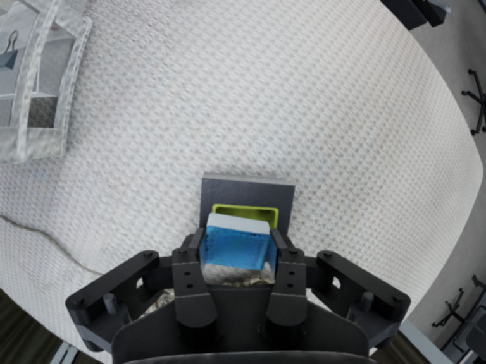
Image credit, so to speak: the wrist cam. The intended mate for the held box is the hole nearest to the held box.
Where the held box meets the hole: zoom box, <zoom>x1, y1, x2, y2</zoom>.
<zoom>150, 170, 300, 320</zoom>
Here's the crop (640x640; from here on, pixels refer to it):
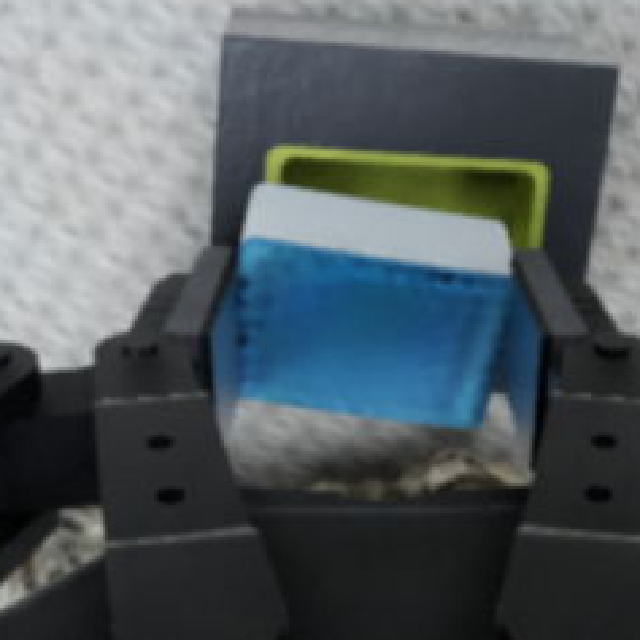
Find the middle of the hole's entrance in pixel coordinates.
(404, 254)
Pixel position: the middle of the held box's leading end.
(368, 276)
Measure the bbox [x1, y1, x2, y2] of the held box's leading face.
[233, 177, 513, 361]
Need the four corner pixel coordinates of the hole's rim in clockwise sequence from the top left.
(282, 155), (542, 171), (515, 340), (270, 332)
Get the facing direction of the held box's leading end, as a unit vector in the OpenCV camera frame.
[-0.03, -0.35, 0.94]
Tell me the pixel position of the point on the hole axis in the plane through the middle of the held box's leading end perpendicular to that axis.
(410, 270)
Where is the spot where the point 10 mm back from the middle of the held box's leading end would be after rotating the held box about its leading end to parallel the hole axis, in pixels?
(374, 300)
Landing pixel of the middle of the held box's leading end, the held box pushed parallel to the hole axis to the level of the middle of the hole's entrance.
(364, 260)
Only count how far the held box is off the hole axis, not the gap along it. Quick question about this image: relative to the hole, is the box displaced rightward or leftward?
It's displaced leftward.
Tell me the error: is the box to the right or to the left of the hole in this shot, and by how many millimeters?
To the left, 7.4 millimeters
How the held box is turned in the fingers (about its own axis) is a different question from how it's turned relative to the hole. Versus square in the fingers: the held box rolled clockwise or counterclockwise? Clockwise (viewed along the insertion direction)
Clockwise
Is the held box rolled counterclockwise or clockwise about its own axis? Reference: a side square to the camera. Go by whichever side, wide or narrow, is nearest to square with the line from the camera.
Clockwise
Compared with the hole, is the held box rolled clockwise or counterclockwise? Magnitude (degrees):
4.7° clockwise
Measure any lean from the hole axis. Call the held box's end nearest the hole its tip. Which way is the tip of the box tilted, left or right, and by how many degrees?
Right, 8.2 degrees
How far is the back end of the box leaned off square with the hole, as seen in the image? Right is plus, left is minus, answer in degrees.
-8.2°
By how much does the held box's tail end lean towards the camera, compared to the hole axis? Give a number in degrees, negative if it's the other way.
-8.4
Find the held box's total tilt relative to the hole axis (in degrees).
11.7
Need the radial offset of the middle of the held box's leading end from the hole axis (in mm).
7.6
